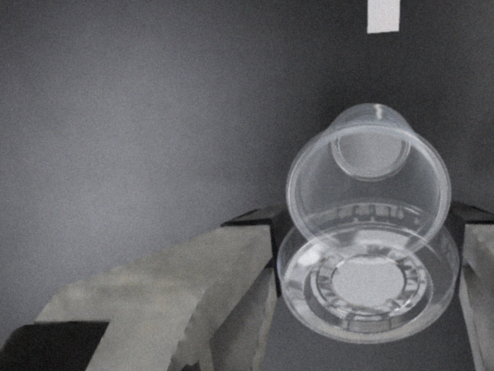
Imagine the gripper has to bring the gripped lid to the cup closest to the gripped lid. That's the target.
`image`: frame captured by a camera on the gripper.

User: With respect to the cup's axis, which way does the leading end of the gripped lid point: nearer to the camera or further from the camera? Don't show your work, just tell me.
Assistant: nearer
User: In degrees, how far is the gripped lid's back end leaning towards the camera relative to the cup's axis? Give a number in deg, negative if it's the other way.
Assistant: -8
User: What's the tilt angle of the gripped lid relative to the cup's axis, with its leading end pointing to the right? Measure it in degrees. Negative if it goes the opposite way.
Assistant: -1
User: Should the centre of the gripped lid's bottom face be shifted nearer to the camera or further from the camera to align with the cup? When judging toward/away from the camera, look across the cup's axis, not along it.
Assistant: nearer
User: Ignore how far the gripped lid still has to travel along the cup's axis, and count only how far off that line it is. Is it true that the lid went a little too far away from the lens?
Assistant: Yes
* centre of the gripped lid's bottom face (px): (368, 268)
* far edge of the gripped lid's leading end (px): (366, 328)
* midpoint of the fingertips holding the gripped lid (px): (367, 209)
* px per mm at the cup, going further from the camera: 3.3
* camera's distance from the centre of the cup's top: 14.7 cm
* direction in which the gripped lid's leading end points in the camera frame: [-0.02, -0.59, 0.81]
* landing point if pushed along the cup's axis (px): (369, 246)
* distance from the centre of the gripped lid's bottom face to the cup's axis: 15.2 mm
